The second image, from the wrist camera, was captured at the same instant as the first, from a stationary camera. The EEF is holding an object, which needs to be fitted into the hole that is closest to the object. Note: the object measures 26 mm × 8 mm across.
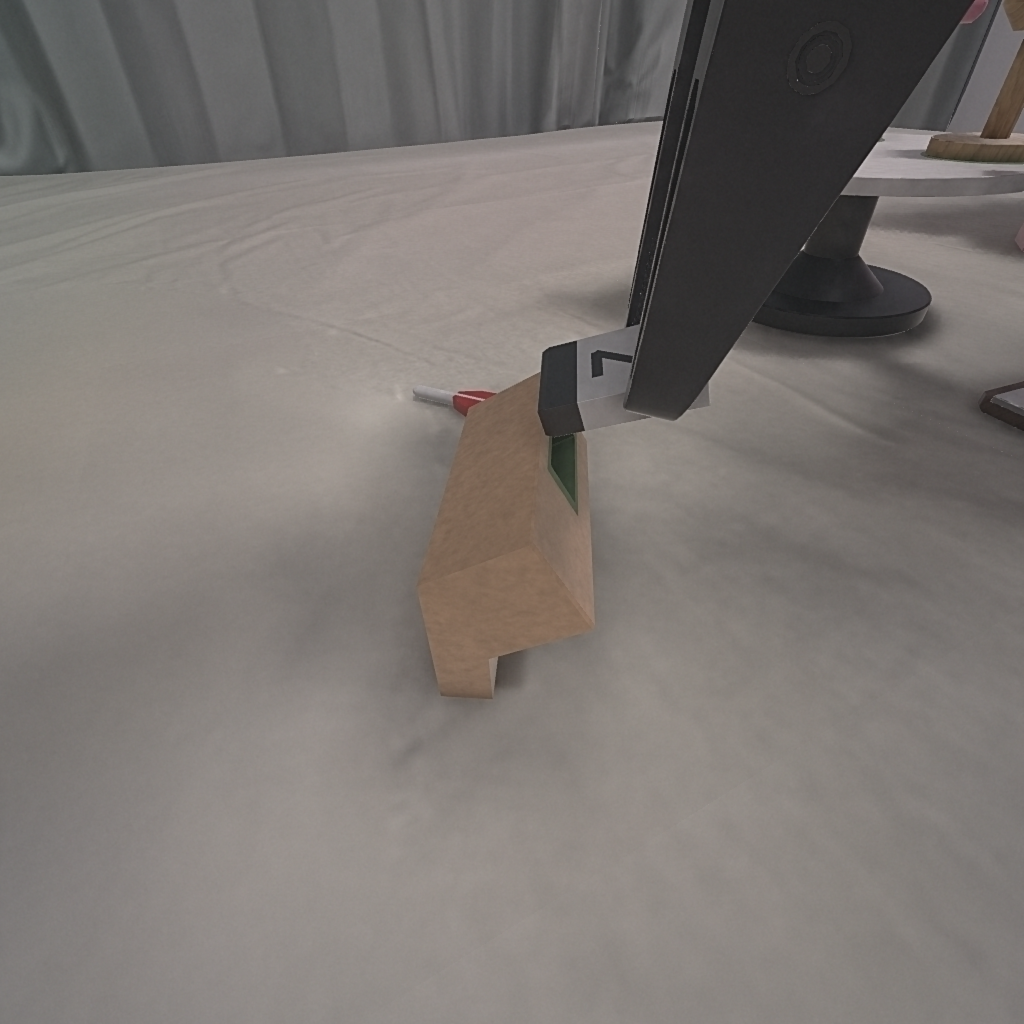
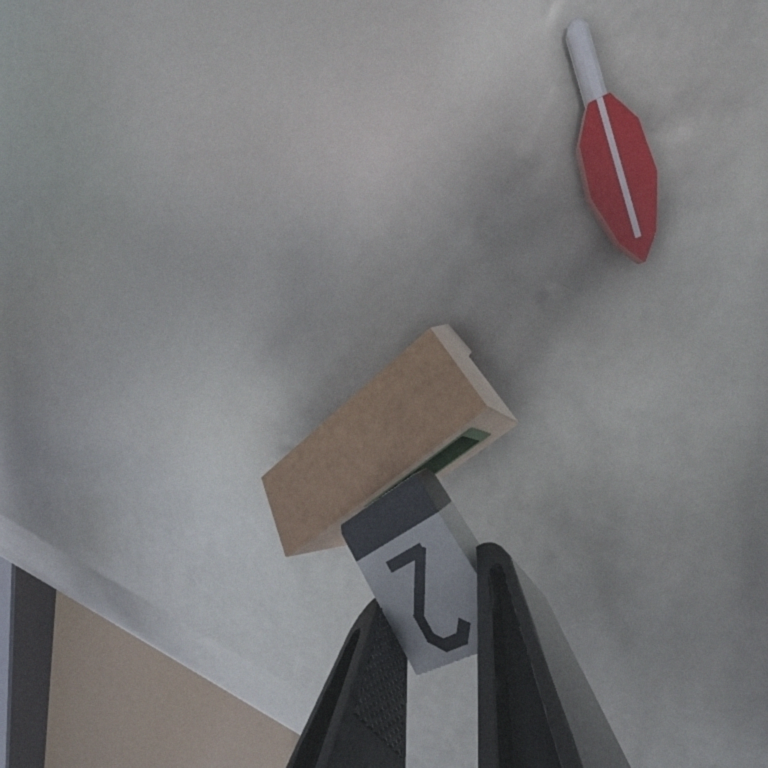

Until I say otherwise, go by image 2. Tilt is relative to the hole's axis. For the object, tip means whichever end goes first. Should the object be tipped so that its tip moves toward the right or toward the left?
Its tip should move toward the right.
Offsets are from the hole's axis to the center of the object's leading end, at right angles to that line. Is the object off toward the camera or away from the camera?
toward the camera
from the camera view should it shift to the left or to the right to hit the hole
to the right
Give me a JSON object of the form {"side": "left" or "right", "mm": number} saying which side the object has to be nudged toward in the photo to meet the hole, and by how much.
{"side": "right", "mm": 13}
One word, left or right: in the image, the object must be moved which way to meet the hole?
right
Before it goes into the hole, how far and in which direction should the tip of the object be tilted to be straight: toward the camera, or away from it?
13° away from the camera
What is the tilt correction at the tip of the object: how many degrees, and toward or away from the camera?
13° away from the camera
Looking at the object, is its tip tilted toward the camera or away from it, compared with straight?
toward
